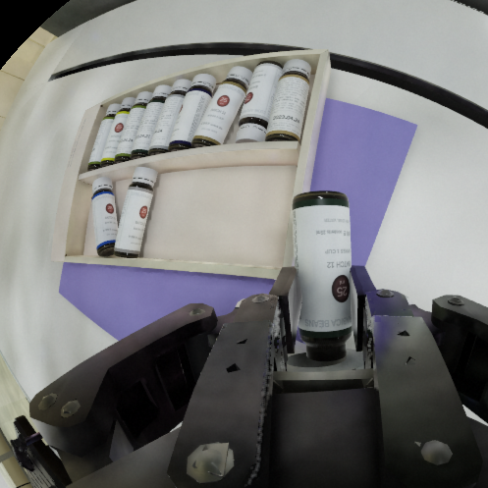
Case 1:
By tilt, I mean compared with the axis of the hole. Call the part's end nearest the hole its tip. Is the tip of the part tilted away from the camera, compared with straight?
Yes

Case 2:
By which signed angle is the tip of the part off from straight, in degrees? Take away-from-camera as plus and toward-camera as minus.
+7°

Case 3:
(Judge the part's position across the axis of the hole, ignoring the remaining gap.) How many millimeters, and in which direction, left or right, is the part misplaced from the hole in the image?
5 mm, right

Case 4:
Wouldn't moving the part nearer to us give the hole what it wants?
Yes

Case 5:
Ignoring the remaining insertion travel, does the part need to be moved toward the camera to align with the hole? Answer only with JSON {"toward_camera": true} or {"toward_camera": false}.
{"toward_camera": true}
